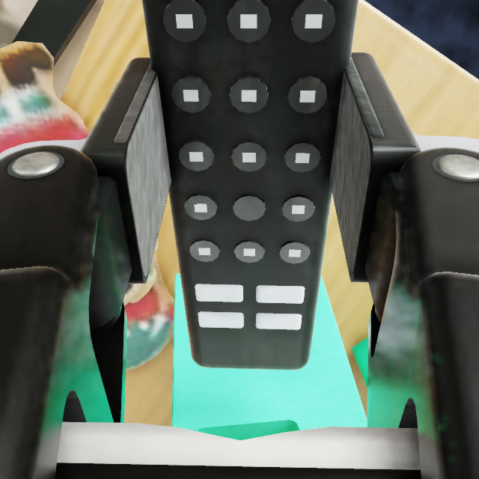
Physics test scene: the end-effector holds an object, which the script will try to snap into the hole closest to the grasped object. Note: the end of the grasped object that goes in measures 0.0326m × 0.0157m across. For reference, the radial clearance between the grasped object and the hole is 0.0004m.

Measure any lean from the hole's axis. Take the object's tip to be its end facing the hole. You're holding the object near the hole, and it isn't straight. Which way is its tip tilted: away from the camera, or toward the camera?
away

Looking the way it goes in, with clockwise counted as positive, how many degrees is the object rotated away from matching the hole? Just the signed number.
+7

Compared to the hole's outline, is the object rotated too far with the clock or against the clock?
with

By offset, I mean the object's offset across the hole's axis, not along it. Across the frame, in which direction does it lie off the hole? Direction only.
right

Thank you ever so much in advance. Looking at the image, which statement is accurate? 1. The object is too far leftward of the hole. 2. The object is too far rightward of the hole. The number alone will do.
2

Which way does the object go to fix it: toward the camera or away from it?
Toward the camera, 11 mm.

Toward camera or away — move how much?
11 mm toward the camera.
